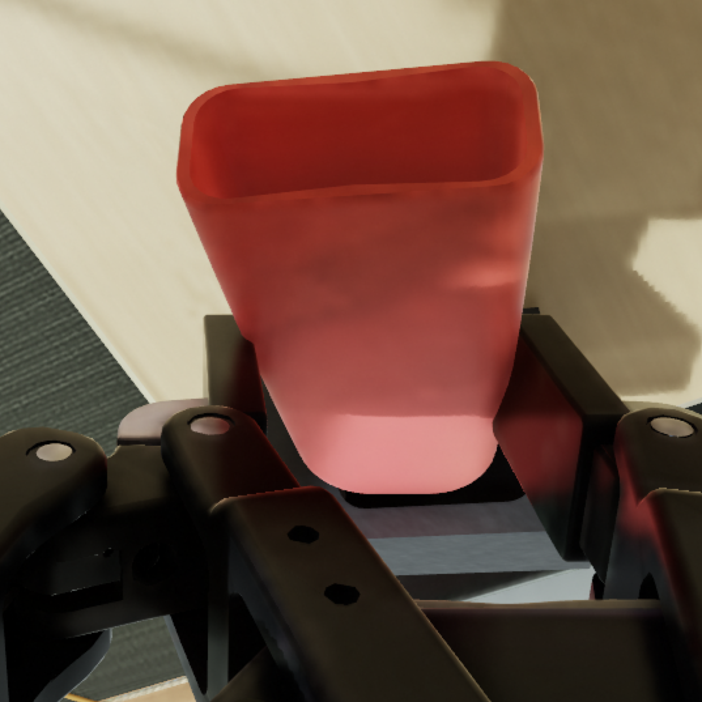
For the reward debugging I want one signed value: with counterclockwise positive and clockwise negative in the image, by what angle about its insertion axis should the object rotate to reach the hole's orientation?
2°
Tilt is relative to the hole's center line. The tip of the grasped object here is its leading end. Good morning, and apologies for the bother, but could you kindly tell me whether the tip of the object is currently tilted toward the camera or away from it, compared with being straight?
Away
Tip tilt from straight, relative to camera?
4° away from the camera.
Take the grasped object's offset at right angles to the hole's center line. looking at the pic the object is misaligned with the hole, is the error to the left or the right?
to the left
